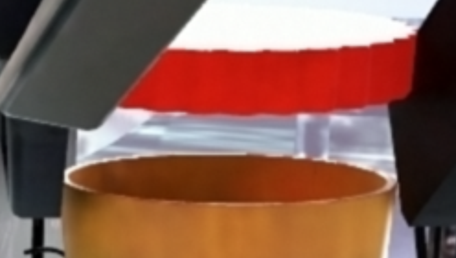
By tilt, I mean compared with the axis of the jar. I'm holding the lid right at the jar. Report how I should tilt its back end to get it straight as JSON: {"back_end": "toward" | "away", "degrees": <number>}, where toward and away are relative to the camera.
{"back_end": "away", "degrees": 4.6}
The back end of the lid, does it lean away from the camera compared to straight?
No
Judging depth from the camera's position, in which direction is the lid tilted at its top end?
Toward the camera's position
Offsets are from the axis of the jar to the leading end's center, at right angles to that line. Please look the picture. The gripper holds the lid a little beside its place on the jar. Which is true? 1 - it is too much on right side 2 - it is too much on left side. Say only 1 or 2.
2
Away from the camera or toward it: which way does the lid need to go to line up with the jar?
toward
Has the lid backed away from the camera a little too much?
Yes
